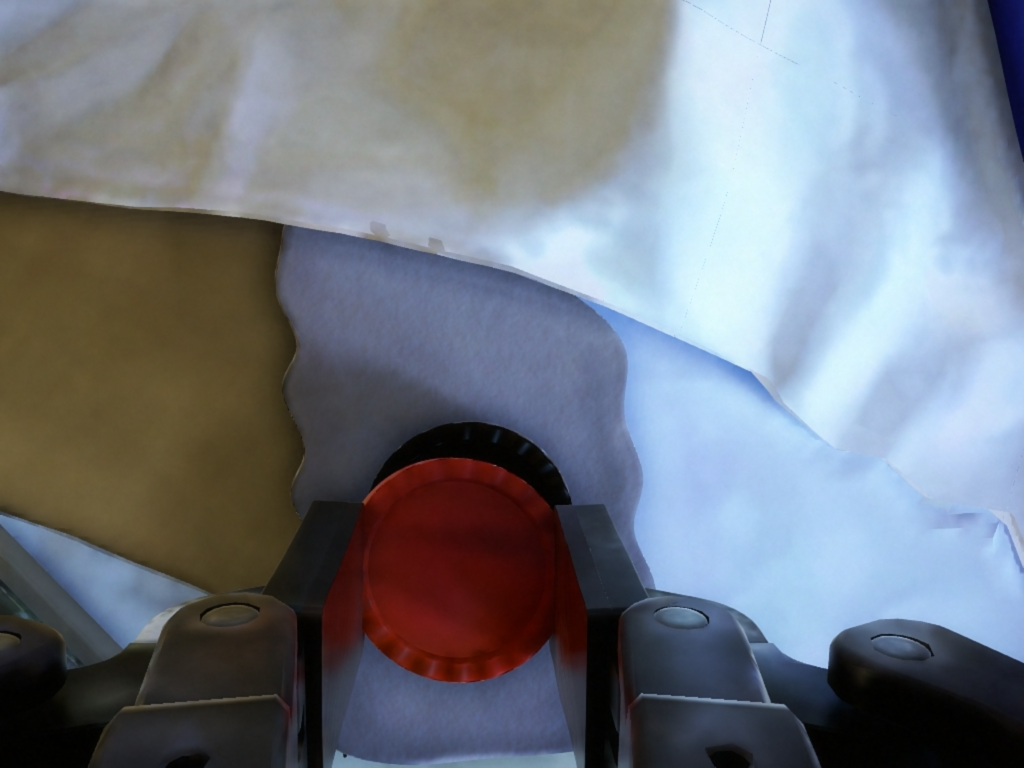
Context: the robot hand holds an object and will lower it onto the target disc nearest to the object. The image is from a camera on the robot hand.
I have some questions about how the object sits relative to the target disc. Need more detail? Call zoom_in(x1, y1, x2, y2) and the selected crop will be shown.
zoom_in(290, 338, 720, 768)
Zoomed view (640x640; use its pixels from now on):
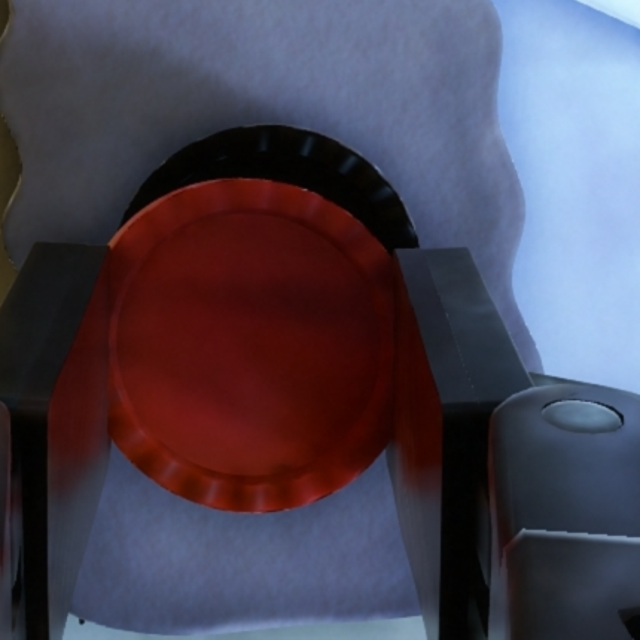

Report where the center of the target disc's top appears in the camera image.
x=267, y=280

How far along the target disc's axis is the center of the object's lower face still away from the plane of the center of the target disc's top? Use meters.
Can't tell exactly when looking along the axis: roughly 0.000 to 0.010 m. A look from the side would settle it.

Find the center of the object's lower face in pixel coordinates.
x=243, y=337

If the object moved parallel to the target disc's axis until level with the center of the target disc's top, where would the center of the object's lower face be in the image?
x=243, y=328

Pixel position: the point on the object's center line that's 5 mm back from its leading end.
x=242, y=346

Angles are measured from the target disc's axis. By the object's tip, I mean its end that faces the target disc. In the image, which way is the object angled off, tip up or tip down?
Tip down

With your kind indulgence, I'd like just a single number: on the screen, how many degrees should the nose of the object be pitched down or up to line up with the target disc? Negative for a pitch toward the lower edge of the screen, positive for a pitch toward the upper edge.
+5°

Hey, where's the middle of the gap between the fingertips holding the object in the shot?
x=249, y=348

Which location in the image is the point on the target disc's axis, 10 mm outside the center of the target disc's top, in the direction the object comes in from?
x=267, y=302

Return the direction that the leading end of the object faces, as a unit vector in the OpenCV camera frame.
[-0.05, 0.04, 1.00]

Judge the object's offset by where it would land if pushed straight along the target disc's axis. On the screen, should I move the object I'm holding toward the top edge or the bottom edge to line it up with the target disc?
top

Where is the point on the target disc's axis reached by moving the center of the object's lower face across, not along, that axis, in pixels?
x=267, y=288
